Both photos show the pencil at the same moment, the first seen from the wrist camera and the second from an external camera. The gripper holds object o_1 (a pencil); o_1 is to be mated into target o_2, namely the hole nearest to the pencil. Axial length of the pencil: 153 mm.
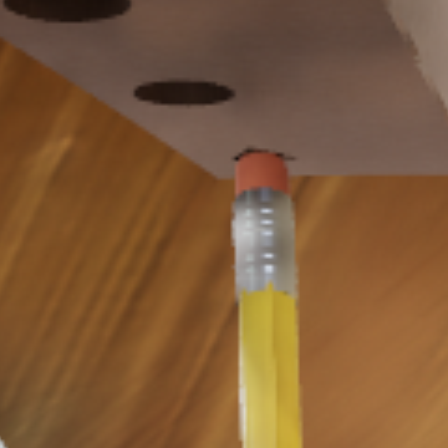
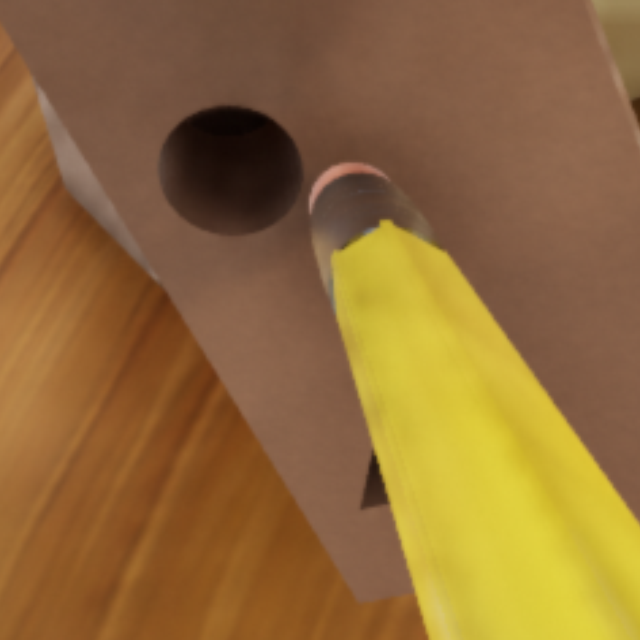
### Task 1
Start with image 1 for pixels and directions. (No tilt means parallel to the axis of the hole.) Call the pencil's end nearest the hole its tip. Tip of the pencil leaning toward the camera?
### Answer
No

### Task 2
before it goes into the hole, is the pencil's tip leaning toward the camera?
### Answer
no

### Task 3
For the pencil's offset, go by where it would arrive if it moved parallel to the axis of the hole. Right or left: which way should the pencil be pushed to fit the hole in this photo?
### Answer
It should be pushed to the left.

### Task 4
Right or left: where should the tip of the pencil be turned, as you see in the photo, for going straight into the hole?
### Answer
right
